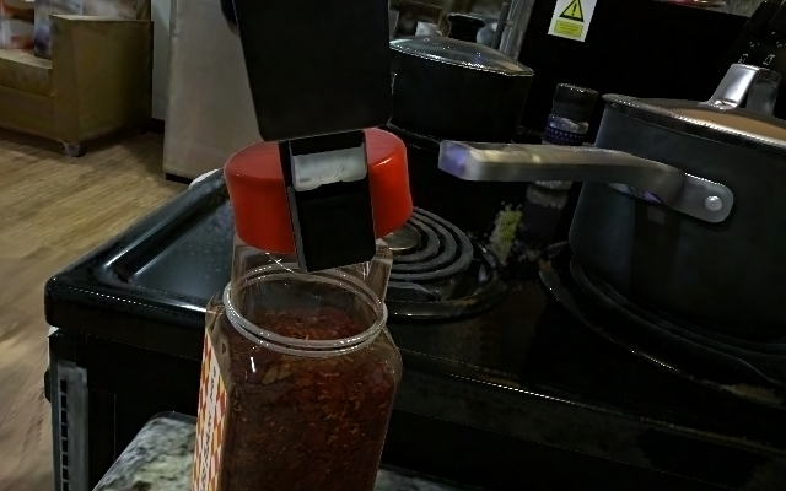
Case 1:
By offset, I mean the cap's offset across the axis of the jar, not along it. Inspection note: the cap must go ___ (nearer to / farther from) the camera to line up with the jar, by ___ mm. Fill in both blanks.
Nearer to, 4 mm
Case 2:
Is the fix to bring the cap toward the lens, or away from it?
Toward the lens, 4 mm.
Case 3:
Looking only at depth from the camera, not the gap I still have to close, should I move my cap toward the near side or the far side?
Toward the near side.
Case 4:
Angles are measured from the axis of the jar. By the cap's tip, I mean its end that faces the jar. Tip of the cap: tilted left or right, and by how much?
Right by 16°
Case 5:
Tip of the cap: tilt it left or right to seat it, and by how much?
Left by 16°
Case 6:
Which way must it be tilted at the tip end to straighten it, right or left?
left
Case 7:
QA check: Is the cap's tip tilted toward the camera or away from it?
The tip is tilted 3° away from the camera.
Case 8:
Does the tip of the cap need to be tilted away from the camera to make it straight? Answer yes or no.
no
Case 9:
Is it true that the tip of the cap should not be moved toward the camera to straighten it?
No
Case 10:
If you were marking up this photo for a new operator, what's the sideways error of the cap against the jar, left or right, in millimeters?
Right, 2 mm
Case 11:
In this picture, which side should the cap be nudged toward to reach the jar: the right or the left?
It should be nudged toward the left.
